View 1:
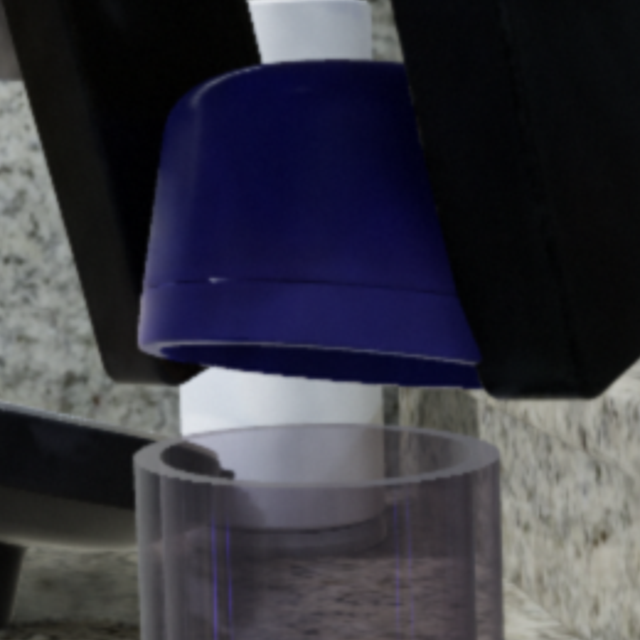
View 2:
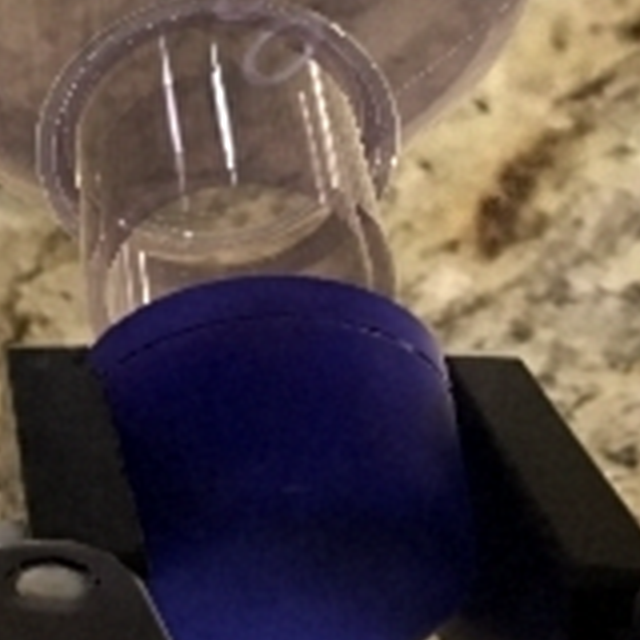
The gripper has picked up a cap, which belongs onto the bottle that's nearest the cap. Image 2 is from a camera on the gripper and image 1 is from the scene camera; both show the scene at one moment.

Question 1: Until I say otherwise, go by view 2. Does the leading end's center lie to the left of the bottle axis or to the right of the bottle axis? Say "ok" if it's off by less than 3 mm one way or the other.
ok

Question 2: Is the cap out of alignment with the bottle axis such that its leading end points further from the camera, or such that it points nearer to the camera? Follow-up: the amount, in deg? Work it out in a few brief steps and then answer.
If it were straight, the cap would be seen about 41° from end-on
It's seen about 55° from end-on
Its rear end leans 55 - 41 = 14° further from the camera, so its leading end points nearer to the camera
=> Nearer, 14°

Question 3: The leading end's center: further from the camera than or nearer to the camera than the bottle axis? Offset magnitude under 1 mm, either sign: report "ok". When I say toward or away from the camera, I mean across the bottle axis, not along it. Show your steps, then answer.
View 2: leading end at (255, 388), bottle at (238, 292)
View 1: leading end at (340, 367), bottle at (313, 452)
Let g be the gap along the axis, d the offset away from view 2's camera, and s the offset to the right in view 2
s ≈ 0.1 mm
In view 2 it looks 7.8 mm out along the axis: 0.62 g + 0.78 d = 7.8
In view 1 it looks 6.2 mm out along the axis: 0.98 g + 0.16 d + 0.07 s = 6.2
Solving: g = 5.4 mm, d = 5.7 mm
=> Further

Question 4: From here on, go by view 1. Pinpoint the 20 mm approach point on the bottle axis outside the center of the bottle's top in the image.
(303, 167)

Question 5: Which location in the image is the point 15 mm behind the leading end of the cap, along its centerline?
(356, 166)

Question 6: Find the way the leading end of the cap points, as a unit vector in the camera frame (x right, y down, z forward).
[-0.10, 0.99, -0.11]

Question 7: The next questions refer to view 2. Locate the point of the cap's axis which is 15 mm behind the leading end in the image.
(278, 549)

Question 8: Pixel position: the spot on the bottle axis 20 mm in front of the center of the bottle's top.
(265, 461)

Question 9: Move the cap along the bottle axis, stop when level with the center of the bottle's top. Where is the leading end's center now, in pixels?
(249, 346)

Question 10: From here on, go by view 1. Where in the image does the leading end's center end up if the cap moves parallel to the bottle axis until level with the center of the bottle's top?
(342, 438)

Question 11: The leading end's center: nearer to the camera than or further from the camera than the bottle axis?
Further

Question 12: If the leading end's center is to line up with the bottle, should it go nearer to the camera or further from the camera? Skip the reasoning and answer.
Nearer
